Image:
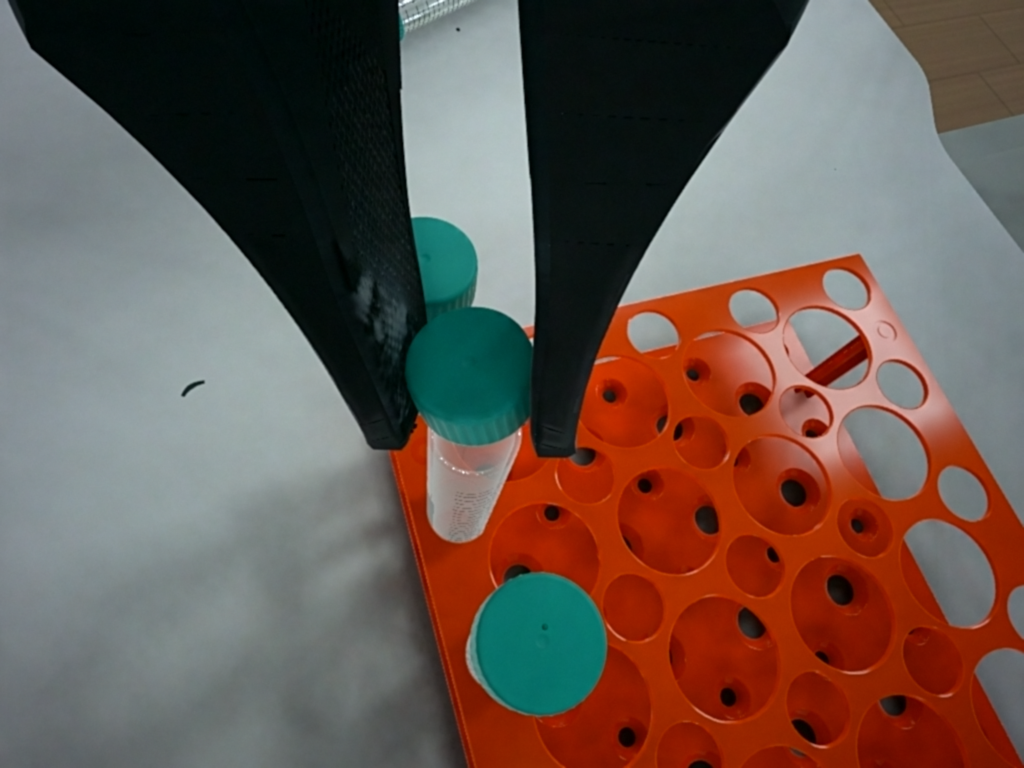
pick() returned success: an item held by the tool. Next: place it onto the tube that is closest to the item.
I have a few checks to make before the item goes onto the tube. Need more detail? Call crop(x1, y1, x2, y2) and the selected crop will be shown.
crop(390, 290, 630, 530)
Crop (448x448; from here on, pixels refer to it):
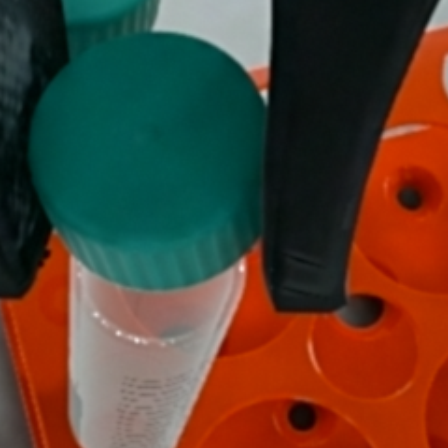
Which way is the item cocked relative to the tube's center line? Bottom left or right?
Right
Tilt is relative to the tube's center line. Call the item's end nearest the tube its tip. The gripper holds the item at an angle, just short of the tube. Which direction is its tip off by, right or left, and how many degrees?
Right, 12 degrees
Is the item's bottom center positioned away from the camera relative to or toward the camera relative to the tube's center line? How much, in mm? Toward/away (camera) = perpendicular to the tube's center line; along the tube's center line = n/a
Away, 6.1 mm
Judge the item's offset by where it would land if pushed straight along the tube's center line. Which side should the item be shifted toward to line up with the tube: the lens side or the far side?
the lens side
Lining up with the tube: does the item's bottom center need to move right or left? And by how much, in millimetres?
Right, 1.2 mm
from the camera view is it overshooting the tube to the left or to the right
to the left
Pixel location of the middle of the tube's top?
(159, 265)
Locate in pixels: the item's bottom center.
(163, 183)
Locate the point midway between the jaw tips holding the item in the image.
(163, 246)
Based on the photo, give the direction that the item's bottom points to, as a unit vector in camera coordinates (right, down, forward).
[0.08, 0.41, 0.91]
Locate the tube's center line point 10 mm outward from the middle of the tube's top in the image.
(167, 227)
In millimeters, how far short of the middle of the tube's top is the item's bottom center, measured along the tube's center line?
5.2 mm
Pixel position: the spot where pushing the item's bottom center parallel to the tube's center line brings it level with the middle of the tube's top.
(158, 204)
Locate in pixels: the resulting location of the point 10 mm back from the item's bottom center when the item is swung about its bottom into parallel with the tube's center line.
(172, 137)
